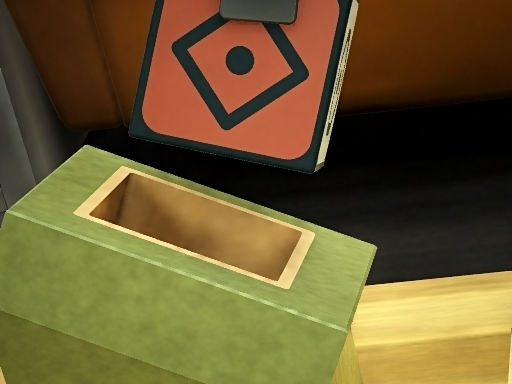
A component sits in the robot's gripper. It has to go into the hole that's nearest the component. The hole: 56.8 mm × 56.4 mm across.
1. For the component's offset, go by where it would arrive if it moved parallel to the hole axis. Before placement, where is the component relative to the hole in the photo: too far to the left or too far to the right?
It's too far to the right.
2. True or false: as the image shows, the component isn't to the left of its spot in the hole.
True
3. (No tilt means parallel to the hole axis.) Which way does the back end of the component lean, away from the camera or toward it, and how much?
Away from the camera, 12 degrees.
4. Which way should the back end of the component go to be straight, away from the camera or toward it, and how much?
Toward the camera, 12 degrees.
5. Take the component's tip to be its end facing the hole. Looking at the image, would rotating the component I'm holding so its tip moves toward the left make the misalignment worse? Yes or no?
No
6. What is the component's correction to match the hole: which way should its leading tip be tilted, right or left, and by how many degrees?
Left, 7 degrees
